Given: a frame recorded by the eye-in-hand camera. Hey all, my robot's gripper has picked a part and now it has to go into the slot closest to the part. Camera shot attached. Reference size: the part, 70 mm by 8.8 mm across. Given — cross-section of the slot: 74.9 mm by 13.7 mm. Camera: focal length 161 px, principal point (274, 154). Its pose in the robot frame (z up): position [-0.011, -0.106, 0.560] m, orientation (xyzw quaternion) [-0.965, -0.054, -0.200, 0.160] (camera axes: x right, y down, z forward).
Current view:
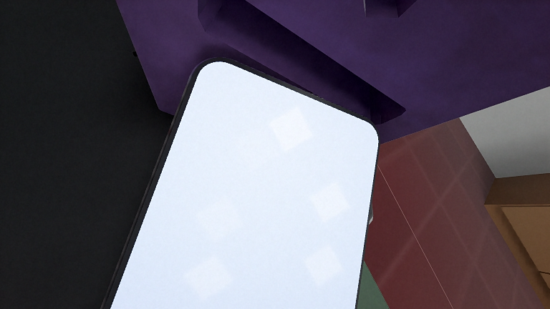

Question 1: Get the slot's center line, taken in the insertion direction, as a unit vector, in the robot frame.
[0.18, 0.98, 0.00]
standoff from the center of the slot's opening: 3 mm
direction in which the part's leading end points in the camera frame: [0.24, -0.95, 0.17]
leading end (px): (302, 94)
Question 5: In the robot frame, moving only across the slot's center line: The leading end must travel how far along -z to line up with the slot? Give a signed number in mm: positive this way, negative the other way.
-7
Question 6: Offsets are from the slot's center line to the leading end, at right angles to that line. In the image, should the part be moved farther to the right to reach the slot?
Yes
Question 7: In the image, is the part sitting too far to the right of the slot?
No
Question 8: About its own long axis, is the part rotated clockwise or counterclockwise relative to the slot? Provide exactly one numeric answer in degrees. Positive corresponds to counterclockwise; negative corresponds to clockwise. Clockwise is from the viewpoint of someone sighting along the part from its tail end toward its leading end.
5
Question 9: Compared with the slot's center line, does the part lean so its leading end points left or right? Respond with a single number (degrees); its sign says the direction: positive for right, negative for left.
4
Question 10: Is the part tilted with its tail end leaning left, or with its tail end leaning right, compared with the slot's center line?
left
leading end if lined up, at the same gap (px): (314, 80)
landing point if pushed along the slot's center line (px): (303, 88)
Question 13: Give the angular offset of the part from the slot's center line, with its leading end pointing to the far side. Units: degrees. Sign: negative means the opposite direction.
-13
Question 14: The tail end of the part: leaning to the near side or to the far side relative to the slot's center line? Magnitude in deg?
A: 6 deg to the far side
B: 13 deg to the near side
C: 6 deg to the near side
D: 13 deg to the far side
D
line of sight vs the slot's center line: 39 deg
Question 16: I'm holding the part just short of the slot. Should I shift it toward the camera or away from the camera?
I should shift it toward the camera.
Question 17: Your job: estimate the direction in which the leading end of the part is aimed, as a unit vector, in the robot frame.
[0.13, 0.97, 0.22]
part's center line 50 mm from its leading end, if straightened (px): (274, 249)
